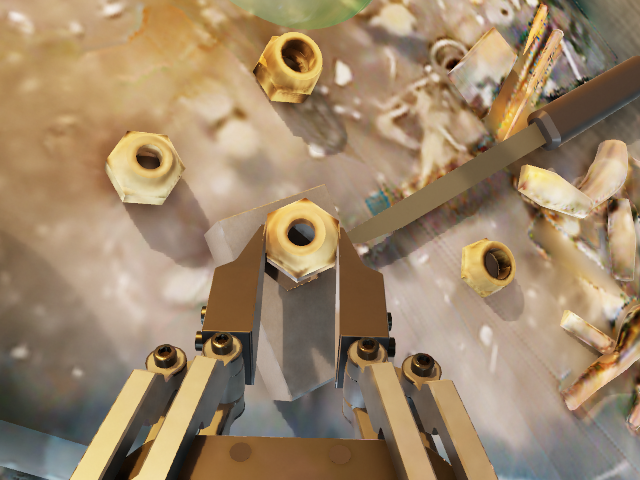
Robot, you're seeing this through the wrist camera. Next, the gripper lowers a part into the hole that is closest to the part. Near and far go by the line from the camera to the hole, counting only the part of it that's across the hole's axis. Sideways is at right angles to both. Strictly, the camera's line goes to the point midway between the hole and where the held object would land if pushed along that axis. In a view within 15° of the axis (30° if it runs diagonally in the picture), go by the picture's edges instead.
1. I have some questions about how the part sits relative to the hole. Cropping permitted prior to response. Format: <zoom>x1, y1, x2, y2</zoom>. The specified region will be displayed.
<zoom>240, 160, 390, 310</zoom>
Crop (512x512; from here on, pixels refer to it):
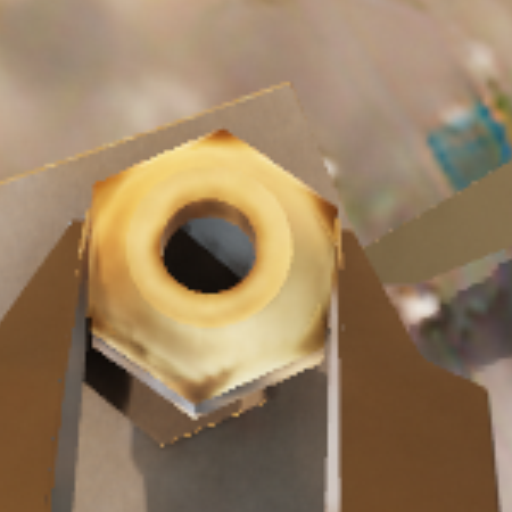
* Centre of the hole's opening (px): (174, 310)
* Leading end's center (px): (208, 285)
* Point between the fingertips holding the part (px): (208, 229)
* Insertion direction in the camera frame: [-0.39, 0.21, 0.90]
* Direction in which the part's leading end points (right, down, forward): [-0.03, 0.21, 0.98]
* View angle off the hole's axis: 23°

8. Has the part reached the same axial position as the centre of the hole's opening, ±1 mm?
No
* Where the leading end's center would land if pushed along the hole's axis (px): (171, 307)

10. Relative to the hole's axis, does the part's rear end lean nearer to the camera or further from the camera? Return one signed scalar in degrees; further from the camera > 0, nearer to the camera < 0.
-18

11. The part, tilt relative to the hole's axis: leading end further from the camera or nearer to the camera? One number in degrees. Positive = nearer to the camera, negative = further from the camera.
-18

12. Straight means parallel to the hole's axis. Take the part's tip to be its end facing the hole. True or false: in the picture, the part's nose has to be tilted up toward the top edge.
True

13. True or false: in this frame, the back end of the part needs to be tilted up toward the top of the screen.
False
